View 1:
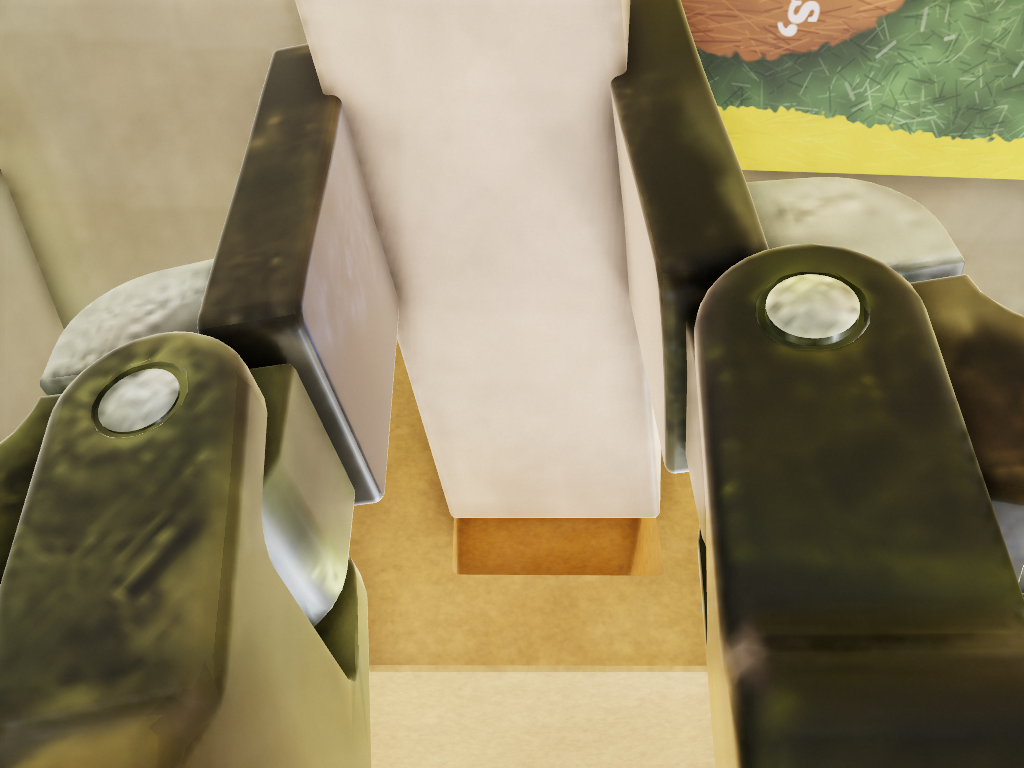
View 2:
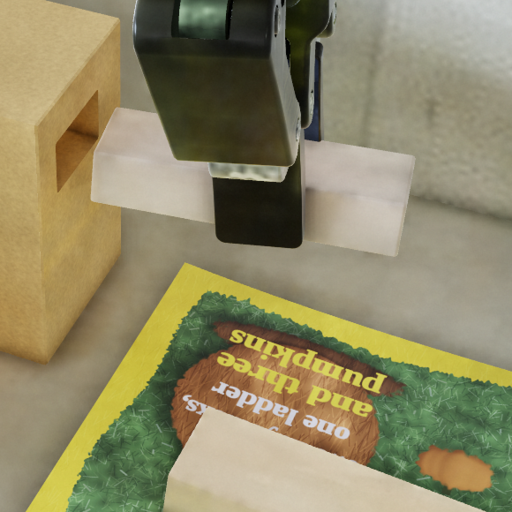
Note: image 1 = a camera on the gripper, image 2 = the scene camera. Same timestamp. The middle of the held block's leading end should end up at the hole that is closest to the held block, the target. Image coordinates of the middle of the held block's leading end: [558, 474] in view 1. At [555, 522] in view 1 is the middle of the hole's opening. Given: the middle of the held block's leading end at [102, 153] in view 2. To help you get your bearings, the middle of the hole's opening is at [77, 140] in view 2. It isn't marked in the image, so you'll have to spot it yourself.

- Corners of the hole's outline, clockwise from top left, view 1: [455, 473], [649, 475], [665, 575], [451, 574]
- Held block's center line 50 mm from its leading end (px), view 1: [488, 79]
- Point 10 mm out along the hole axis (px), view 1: [561, 468]
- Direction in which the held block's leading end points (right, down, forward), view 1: [0.15, 0.74, 0.65]
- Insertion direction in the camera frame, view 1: [-0.03, 0.73, 0.69]
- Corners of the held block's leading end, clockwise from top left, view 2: [115, 105], [111, 154], [89, 202], [92, 151]
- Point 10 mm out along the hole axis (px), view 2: [113, 150]
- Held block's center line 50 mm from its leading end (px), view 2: [298, 187]
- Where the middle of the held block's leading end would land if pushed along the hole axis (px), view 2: [77, 146]
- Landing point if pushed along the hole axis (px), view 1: [554, 510]
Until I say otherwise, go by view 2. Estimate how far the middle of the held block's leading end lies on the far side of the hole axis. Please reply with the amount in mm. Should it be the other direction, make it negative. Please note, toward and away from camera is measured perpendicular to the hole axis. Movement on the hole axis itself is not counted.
1.2
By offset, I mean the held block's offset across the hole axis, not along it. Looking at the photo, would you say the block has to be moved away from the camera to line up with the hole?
No
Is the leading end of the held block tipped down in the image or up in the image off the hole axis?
Down
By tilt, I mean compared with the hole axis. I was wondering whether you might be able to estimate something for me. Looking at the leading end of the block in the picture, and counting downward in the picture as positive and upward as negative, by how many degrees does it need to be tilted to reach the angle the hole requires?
-5°
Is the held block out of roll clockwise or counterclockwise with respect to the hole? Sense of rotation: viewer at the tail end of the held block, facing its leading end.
Clockwise
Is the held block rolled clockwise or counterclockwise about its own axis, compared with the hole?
Clockwise
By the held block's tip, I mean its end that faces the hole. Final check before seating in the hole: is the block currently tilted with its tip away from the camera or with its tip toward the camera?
It is tilted with its tip 10° toward the camera.
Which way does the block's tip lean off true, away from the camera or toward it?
Toward
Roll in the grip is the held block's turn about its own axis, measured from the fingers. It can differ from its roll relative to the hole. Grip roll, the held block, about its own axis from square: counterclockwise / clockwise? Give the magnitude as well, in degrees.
Clockwise, 8°
